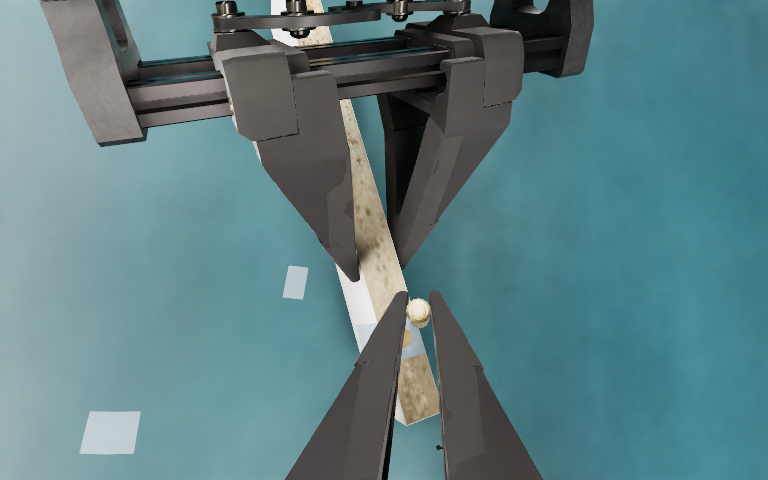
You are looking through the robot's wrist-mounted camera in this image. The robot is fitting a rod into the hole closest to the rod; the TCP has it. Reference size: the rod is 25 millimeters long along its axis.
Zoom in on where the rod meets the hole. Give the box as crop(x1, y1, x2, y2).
crop(350, 260, 490, 400)
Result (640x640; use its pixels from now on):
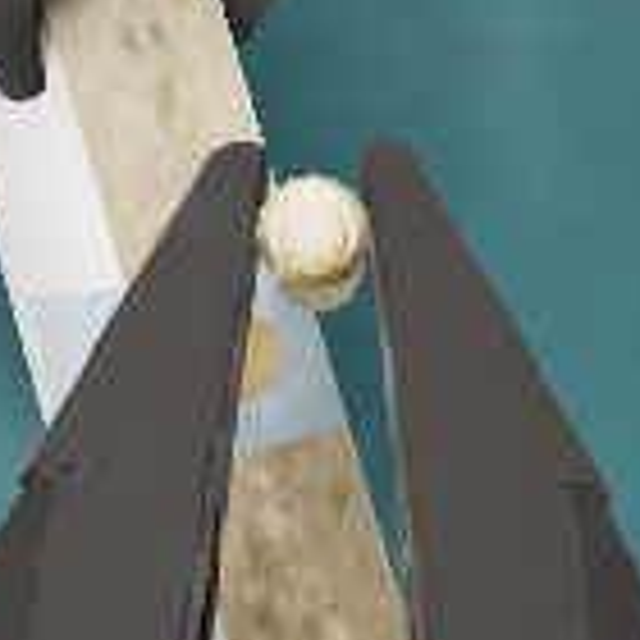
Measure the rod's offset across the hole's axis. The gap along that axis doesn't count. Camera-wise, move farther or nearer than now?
Nearer
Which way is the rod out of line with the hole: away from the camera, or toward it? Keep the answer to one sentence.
It is out of line away from the camera.
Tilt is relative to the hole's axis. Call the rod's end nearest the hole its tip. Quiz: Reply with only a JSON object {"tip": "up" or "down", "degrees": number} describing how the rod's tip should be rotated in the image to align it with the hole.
{"tip": "up", "degrees": 4}
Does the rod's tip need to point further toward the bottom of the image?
No
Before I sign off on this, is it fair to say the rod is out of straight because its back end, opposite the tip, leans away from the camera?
No
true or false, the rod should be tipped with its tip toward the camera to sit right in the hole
true
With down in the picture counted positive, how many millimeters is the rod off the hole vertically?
-6.6 mm
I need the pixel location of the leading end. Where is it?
(316, 263)
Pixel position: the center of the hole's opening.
(236, 355)
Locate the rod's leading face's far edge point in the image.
(363, 255)
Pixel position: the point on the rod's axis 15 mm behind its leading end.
(314, 244)
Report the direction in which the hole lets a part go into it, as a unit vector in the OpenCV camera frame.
[-0.25, 0.24, 0.94]
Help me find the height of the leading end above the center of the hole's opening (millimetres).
15.0
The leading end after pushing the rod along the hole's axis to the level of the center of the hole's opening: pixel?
(261, 274)
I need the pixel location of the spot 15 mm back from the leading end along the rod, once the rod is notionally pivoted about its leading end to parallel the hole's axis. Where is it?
(380, 249)
